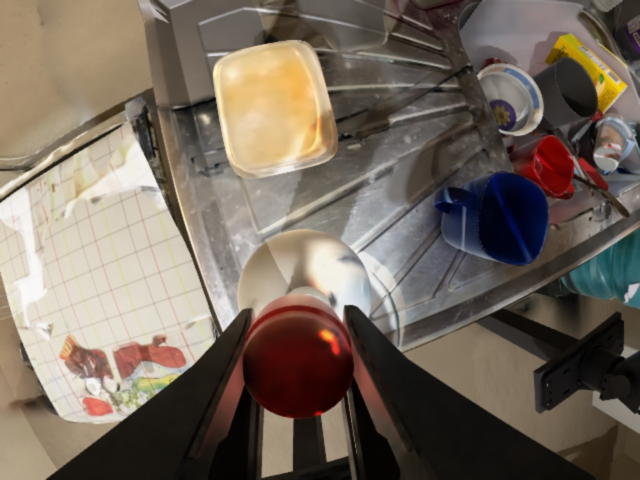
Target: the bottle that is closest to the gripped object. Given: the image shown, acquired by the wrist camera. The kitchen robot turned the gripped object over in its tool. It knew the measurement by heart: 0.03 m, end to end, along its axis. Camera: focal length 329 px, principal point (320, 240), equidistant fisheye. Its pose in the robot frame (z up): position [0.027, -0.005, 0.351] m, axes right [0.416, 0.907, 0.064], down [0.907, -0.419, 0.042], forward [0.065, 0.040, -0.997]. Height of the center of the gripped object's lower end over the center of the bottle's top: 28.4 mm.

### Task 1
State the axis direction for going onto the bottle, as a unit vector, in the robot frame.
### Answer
[0.00, 0.00, -1.00]

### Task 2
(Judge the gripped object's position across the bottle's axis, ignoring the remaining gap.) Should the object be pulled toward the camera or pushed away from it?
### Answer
pushed

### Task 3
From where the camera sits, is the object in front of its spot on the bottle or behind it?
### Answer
in front

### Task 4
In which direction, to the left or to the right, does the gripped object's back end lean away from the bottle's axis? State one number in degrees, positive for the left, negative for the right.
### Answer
0

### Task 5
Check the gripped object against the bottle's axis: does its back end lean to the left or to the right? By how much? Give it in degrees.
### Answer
0°

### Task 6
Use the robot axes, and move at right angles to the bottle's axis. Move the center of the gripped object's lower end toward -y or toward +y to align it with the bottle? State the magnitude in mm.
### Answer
1.8 mm +y

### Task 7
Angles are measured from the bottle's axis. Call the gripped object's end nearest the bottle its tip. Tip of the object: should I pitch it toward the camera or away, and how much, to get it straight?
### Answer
Toward, 4°

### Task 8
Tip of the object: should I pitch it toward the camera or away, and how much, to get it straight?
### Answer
Toward, 4°

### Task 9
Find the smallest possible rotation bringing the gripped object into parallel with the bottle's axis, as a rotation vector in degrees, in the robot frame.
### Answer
[2, 4, 0]

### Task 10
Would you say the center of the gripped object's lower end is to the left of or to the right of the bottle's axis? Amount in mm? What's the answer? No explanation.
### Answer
3.3 mm left

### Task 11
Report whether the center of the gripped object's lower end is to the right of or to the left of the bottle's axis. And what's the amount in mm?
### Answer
3.3 mm left
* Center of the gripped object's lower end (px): (298, 338)
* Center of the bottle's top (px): (306, 321)
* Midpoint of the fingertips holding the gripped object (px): (297, 325)
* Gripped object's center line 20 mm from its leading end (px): (298, 359)
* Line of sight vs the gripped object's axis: 15°
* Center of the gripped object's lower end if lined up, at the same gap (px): (309, 347)
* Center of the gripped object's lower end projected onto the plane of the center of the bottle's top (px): (298, 313)
